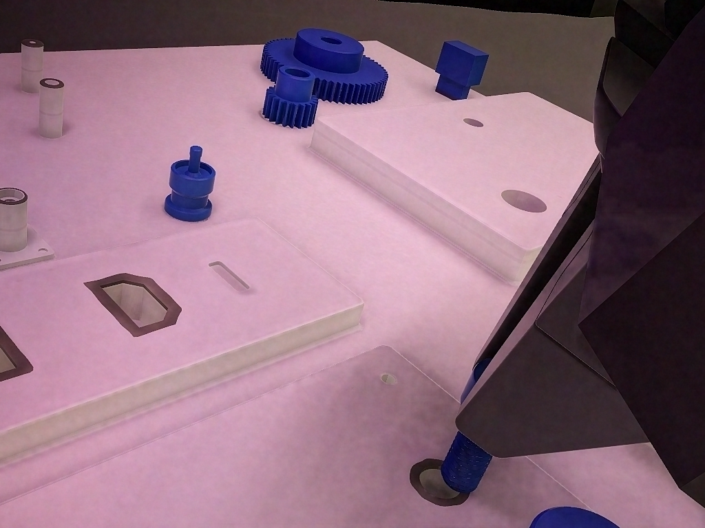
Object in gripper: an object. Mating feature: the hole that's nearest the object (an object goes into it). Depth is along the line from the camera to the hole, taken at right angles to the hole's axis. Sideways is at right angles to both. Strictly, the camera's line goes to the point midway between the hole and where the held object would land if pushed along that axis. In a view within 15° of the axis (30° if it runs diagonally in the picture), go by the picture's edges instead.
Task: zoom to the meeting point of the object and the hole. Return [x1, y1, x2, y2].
[390, 398, 520, 528]
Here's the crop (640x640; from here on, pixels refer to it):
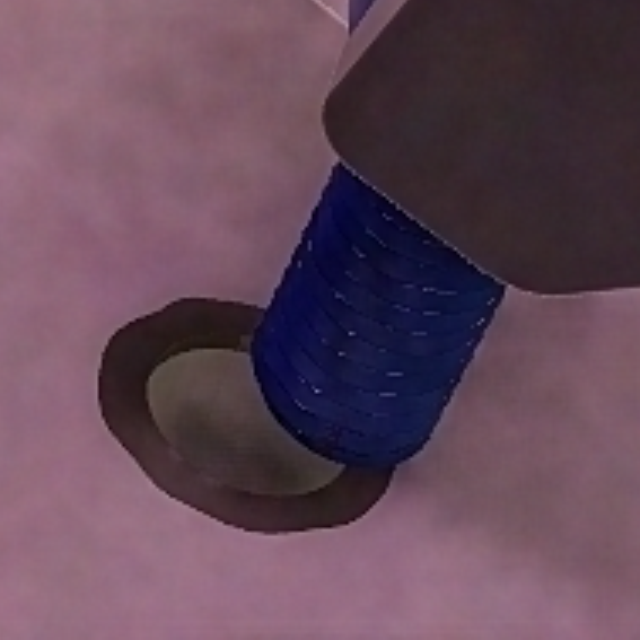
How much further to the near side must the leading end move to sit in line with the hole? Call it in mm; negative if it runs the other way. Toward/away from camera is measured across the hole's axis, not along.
2.8
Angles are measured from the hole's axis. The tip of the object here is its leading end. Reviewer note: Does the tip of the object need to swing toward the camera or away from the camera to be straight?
The tip needs to swing 6° toward the camera.
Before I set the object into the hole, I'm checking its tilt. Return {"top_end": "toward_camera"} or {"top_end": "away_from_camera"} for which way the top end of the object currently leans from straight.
{"top_end": "toward_camera"}
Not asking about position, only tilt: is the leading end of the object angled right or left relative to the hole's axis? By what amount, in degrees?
3° left
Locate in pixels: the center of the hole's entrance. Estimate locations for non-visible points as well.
[249, 412]
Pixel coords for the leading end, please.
[340, 388]
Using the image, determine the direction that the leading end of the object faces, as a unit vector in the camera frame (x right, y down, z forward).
[-0.23, 0.77, 0.60]
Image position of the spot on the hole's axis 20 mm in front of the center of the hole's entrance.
[393, 57]
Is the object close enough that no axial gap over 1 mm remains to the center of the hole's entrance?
yes
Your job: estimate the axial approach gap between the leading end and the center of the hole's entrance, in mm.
0.8
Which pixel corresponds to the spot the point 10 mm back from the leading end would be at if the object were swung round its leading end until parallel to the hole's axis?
[412, 216]
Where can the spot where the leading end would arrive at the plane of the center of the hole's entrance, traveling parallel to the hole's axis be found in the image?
[335, 401]
